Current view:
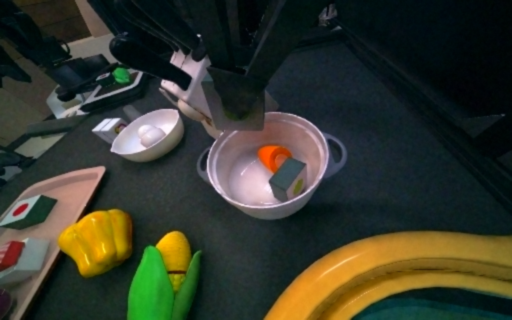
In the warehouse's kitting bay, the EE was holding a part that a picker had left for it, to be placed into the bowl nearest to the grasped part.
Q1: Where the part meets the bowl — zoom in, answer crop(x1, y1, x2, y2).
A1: crop(130, 20, 390, 280)
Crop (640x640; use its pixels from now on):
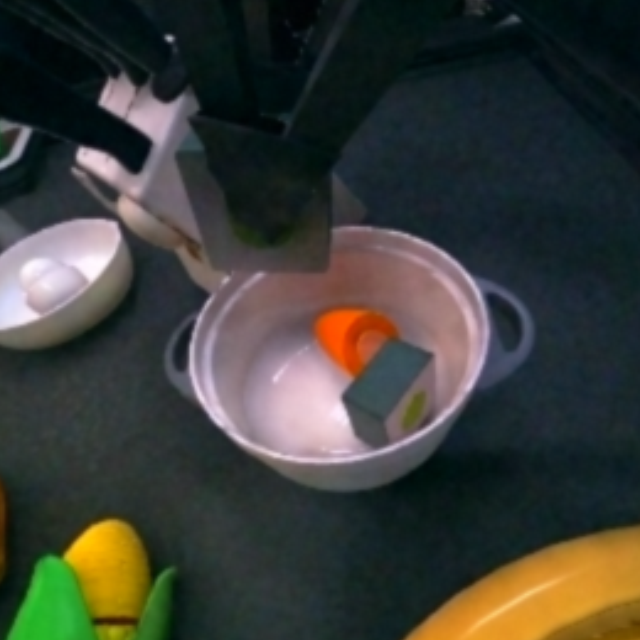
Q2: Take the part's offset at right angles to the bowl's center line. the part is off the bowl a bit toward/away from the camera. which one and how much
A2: away, 3.2 mm
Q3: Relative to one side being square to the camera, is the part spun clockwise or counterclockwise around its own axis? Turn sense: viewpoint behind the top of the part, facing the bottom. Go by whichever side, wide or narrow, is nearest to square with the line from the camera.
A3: Clockwise
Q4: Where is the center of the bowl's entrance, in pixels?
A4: (328, 318)
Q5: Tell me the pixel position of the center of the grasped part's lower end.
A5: (274, 251)
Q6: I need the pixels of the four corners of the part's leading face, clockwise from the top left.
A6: (227, 232), (331, 233), (328, 274), (212, 271)
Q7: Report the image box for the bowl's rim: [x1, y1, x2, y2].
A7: [193, 229, 484, 458]
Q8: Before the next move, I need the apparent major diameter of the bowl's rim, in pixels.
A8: 293 px
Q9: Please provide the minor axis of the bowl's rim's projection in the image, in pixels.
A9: 224 px
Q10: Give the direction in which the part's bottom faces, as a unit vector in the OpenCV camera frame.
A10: [0.05, 0.61, 0.79]
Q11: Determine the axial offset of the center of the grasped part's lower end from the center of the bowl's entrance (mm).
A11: 35.4 mm
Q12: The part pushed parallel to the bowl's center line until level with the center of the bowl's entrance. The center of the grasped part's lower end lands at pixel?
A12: (297, 321)
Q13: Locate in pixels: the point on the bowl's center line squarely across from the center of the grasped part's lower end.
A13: (312, 247)
